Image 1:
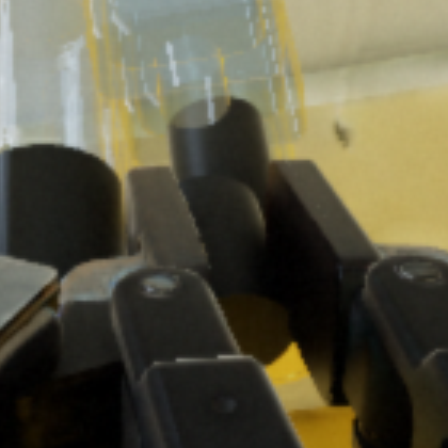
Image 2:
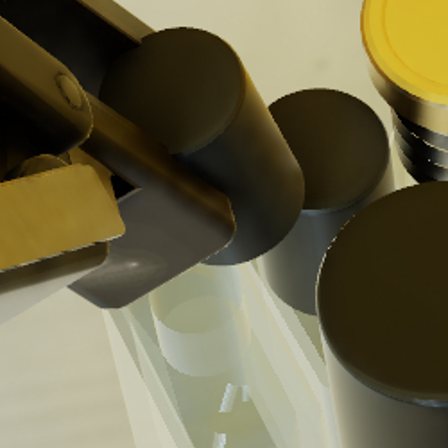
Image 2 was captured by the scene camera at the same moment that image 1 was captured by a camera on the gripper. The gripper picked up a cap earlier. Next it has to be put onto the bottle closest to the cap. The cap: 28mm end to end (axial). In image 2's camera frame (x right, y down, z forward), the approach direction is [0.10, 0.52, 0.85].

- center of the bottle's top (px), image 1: x=194, y=105
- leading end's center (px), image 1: x=202, y=218
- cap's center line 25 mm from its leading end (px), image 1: x=230, y=326
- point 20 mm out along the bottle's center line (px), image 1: x=207, y=191
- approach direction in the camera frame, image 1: [0.01, -0.76, 0.65]
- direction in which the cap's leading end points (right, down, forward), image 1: [-0.02, -0.62, 0.78]
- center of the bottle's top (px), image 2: x=196, y=293
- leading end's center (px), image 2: x=232, y=200
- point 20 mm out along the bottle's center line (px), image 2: x=179, y=214
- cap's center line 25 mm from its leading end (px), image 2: x=174, y=100
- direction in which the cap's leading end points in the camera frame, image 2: [0.29, 0.50, 0.82]
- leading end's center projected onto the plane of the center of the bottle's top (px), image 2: x=248, y=279
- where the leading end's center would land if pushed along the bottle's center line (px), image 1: x=190, y=131
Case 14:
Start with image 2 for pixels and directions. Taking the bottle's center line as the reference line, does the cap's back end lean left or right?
left
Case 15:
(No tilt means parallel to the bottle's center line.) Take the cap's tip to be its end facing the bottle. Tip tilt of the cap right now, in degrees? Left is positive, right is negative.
-11°
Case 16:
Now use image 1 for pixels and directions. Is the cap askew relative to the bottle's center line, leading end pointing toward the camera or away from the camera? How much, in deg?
away, 10 degrees
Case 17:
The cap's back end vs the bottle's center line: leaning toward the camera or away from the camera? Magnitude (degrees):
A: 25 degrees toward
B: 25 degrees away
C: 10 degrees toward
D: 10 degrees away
C
